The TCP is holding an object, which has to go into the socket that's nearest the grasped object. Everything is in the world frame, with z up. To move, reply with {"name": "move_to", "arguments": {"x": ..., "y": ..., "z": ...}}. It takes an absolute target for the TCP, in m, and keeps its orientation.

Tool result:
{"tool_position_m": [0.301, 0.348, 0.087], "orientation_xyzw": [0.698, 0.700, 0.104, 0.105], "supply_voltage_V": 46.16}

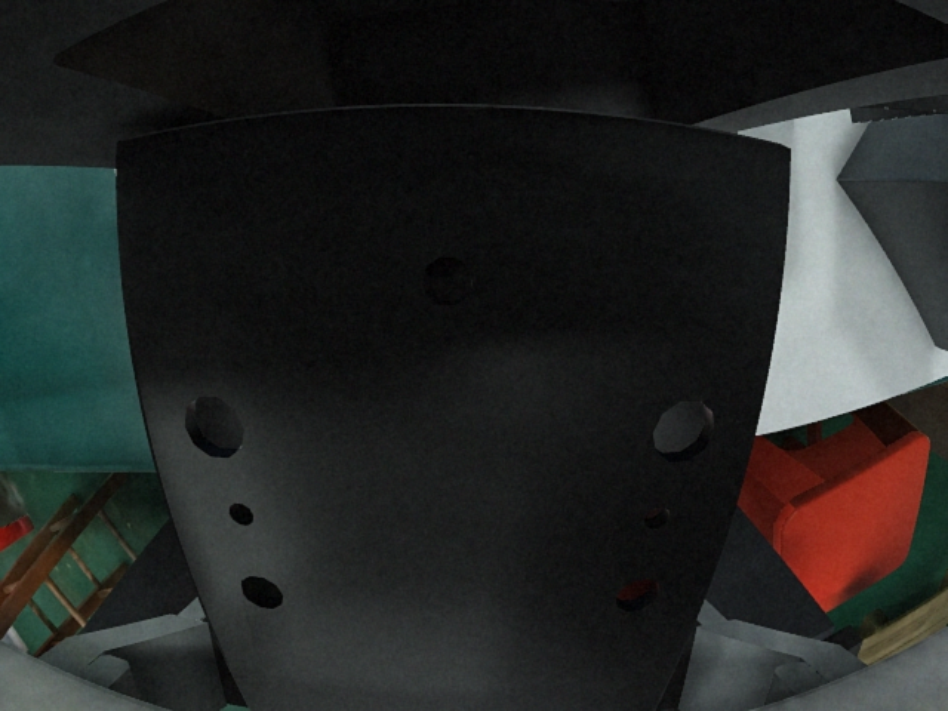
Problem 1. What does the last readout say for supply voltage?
46.16 V

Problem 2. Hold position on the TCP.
{"name": "move_to", "arguments": {"x": 0.301, "y": 0.348, "z": 0.087}}
